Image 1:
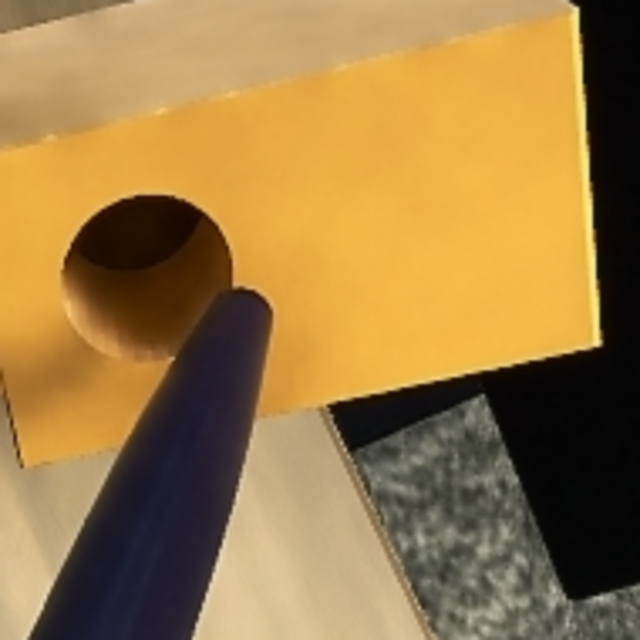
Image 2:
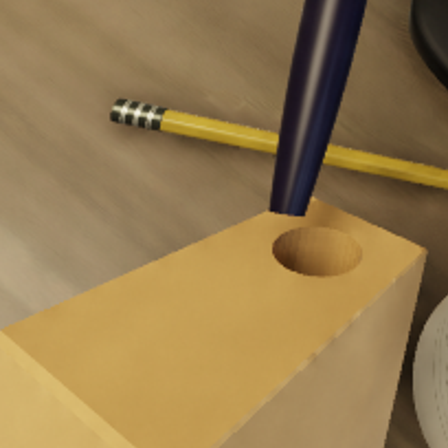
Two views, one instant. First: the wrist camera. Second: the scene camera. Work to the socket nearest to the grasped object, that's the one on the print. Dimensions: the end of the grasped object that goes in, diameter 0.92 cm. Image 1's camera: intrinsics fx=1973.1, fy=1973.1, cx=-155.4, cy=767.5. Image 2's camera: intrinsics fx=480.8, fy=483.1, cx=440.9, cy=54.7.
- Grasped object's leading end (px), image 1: [240, 316]
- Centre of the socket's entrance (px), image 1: [146, 280]
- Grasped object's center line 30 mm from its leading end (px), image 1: [142, 561]
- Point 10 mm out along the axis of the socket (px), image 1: [155, 318]
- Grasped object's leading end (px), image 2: [287, 213]
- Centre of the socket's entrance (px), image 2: [318, 249]
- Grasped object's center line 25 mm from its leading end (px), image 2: [325, 47]
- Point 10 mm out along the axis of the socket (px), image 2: [330, 188]
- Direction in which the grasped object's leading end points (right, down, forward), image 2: [-0.15, 0.95, -0.28]
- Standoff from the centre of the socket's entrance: 7 mm
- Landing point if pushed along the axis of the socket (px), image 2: [278, 261]
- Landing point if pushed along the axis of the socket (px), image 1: [231, 287]

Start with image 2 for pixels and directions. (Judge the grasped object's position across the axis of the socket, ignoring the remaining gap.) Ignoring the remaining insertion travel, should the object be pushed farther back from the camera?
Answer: Yes.

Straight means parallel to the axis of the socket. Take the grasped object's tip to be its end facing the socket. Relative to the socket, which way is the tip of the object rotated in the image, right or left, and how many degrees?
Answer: Left, 2 degrees

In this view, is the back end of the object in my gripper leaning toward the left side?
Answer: No

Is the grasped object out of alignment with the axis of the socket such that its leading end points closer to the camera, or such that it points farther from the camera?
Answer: Closer

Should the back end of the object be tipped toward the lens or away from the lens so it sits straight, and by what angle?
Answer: Toward the lens, 23°

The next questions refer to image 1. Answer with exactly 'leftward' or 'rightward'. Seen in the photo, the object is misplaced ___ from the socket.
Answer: rightward
